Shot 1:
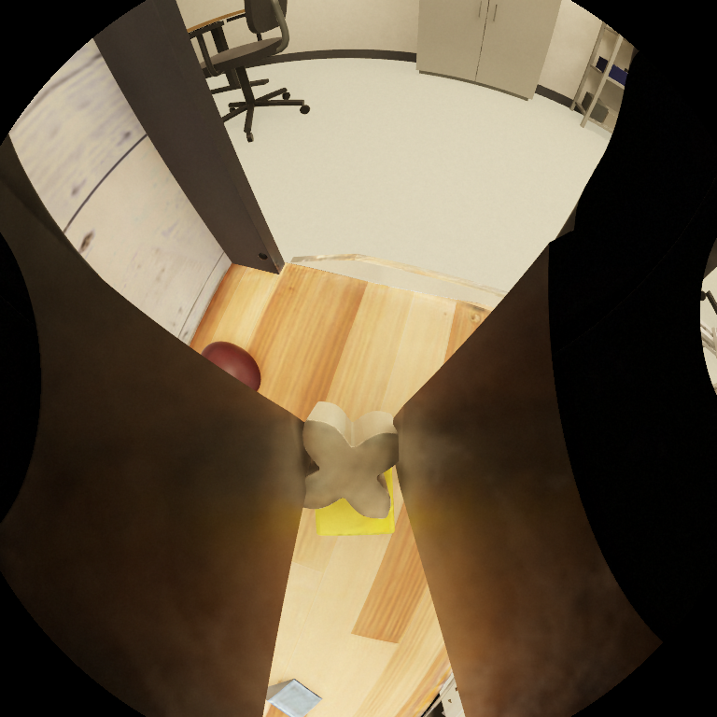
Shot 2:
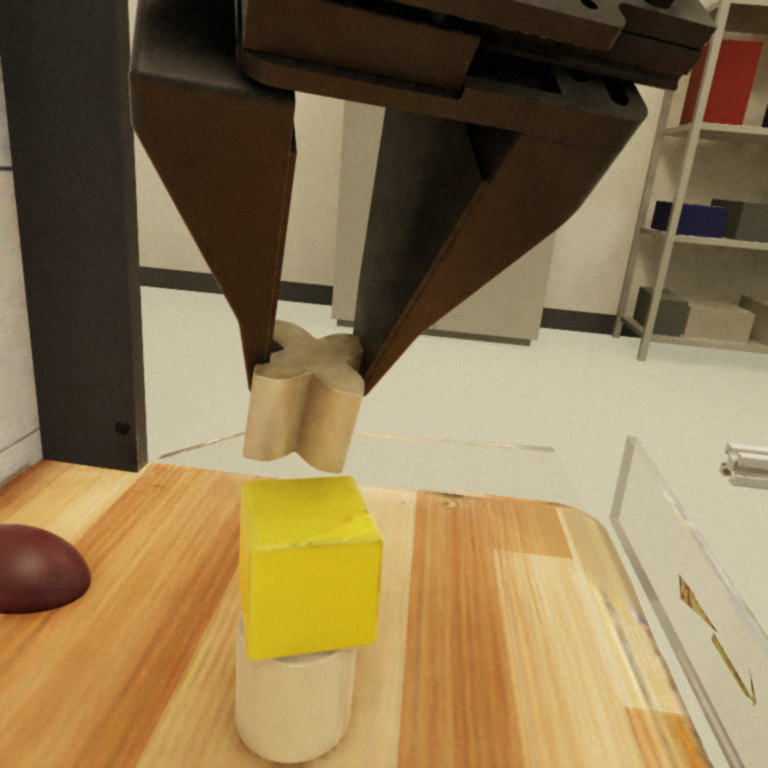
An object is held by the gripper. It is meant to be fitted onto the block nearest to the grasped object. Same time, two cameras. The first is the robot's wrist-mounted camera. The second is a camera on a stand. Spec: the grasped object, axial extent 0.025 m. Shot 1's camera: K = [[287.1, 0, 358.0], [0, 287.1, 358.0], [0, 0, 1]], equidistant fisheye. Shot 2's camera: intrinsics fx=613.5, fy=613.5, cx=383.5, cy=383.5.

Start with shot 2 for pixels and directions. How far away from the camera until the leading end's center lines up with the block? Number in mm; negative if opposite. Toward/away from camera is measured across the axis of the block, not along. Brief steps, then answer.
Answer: Leading end at (298, 433), block at (308, 506)
Gap along the axis ≈ 9.2 mm
Pushed straight on, it lands at (296, 466)
Its miss has a component of 40.0 px further from the camera
Scale that way ≈ 2.02 px/mm
Offset = 40.0 / 2.02 = 19.8 mm
Answer: -19.8
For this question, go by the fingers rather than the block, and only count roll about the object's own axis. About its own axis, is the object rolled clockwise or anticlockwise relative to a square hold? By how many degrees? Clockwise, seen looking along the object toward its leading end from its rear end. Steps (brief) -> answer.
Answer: Across its leading end, its midline runs from (249, 425) to (345, 442)
Square in the fingers, that would run from (249, 433) to (344, 434)
So it's rolled about 13° clockwise
Answer: clockwise, 13°
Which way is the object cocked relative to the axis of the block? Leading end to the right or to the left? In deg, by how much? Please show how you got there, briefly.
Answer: Leading end at (298, 433)
20 mm back along its center line: (310, 371)
If it were straight, that would be at (301, 358)
The difference has a component of 9.9 px to the right
At about 4.23 px/mm, that's 9.9 / 4.23 = 2.3 mm
Its rear end leans asin(2.3 / 20) = 7° that way, so its leading end points to the left
Answer: left, 7°
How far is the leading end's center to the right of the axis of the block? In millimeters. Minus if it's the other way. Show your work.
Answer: Leading end at (298, 433), block at (308, 506)
Gap along the axis ≈ 9.2 mm
Pushed straight on, it lands at (296, 466)
Its miss has a component of 13.8 px to the left
Scale that way ≈ 4.14 px/mm
Offset = 13.8 / 4.14 = 3.3 mm
Answer: -3.3
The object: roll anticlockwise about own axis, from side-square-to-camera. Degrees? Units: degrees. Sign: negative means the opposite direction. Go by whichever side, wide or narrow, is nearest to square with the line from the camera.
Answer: 1
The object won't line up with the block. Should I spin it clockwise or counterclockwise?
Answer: Spin it 13° counterclockwise.
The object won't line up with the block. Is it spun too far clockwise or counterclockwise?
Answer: It's spun 13° too far clockwise.
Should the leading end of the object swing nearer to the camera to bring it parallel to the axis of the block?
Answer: yes
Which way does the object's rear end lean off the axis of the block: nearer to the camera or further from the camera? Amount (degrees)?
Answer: nearer, 18°
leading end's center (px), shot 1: (348, 442)
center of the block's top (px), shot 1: (352, 498)
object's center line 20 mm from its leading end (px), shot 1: (348, 466)
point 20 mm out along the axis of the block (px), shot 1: (348, 510)
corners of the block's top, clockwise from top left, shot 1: (311, 459), (390, 455), (394, 534), (316, 536)
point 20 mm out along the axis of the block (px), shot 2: (312, 426)
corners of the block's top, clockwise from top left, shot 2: (241, 479), (353, 473), (384, 537), (251, 549)
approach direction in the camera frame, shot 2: [-0.09, 0.94, 0.33]
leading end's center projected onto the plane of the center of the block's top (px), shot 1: (350, 442)
